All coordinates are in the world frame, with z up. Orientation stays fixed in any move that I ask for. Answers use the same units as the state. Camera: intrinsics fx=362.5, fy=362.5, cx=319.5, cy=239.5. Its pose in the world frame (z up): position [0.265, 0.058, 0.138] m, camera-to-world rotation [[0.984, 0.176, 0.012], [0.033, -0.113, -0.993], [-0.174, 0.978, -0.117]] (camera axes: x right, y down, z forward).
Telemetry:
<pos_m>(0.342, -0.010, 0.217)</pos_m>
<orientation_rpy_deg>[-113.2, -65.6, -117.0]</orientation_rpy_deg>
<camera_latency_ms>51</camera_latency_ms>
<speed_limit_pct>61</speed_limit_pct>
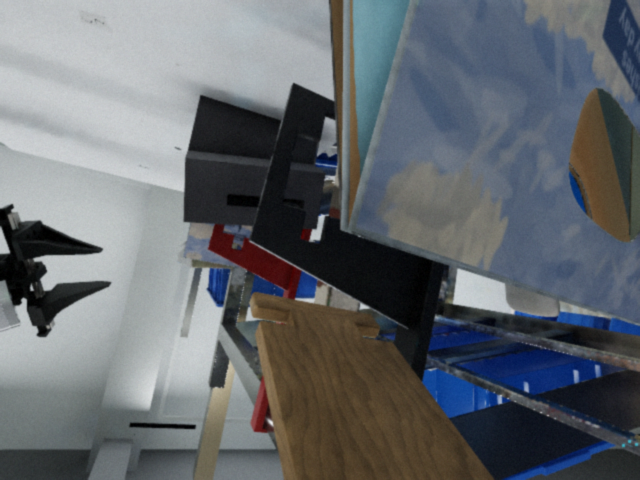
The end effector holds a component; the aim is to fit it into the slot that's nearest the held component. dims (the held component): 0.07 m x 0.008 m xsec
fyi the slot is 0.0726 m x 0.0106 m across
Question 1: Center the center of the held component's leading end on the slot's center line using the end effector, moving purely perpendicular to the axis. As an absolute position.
(0.341, -0.005, 0.208)
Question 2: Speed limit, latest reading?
61%
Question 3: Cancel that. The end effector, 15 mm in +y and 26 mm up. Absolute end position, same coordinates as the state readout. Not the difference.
(0.342, 0.005, 0.243)
